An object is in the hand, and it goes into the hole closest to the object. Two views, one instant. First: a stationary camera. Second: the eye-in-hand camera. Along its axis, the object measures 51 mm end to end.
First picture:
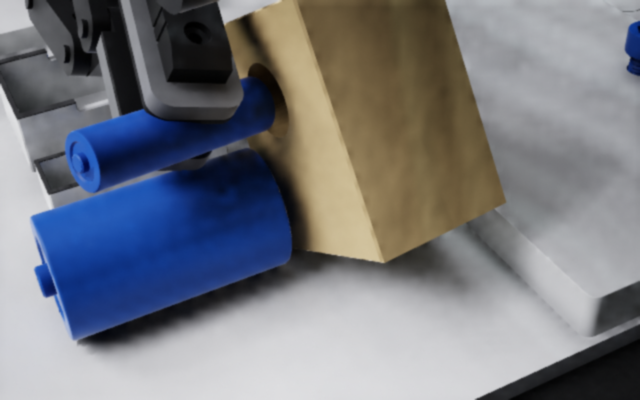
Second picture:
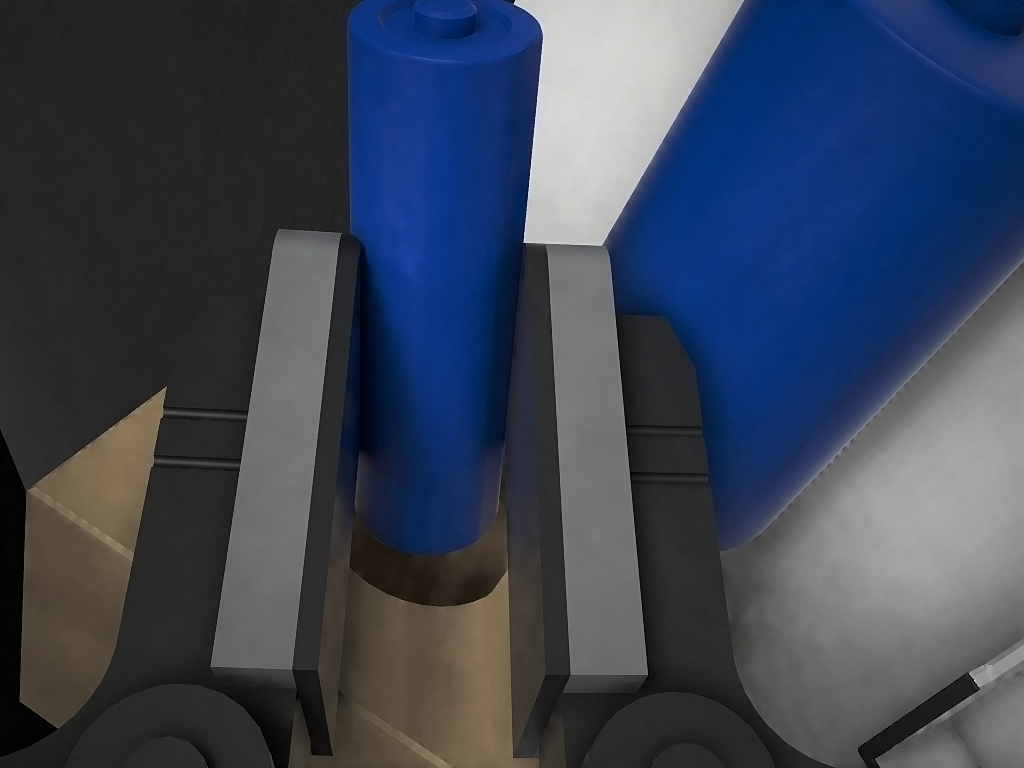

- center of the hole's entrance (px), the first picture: (267, 100)

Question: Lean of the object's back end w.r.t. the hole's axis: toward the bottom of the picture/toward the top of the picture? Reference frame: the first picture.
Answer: up
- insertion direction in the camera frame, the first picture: [0.83, -0.37, 0.41]
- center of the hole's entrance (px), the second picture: (423, 525)

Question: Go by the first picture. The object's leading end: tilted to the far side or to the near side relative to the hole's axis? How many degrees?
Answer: 14° to the far side

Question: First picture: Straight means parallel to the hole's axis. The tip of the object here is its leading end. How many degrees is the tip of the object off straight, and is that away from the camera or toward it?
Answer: 14°, away from the camera
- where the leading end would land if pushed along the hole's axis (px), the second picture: (419, 524)

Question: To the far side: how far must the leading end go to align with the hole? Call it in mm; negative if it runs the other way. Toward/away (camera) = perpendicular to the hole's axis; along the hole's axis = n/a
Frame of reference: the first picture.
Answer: +0.3

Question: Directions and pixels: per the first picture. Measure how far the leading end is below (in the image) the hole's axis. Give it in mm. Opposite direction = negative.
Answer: -0.2
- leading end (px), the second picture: (426, 507)
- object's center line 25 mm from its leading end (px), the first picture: (176, 131)
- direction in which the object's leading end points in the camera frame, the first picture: [0.72, -0.32, 0.62]
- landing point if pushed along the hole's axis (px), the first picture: (267, 99)
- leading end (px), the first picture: (258, 103)
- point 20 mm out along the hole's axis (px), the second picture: (478, 387)
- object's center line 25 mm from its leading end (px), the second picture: (434, 301)
